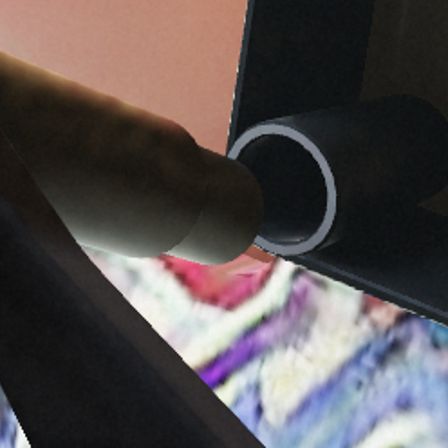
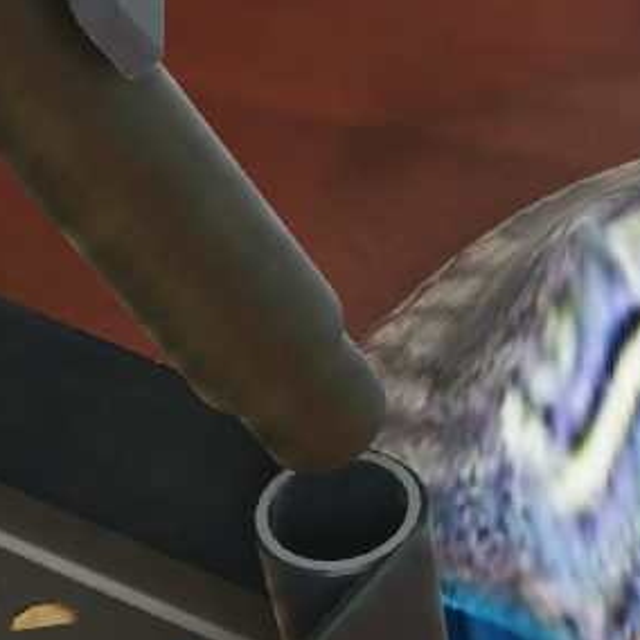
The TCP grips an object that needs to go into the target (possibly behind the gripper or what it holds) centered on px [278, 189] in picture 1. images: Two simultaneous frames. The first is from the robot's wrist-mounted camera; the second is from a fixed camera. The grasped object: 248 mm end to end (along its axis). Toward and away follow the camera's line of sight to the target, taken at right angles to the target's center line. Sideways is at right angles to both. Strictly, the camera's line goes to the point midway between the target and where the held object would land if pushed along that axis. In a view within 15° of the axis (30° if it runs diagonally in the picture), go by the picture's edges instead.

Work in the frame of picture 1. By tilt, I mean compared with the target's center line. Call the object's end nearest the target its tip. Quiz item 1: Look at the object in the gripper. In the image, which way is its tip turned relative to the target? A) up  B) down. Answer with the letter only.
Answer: B
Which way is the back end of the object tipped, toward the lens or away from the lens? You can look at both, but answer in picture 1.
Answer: Toward the lens
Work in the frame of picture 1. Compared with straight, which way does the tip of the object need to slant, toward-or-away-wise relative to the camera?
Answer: Toward the camera
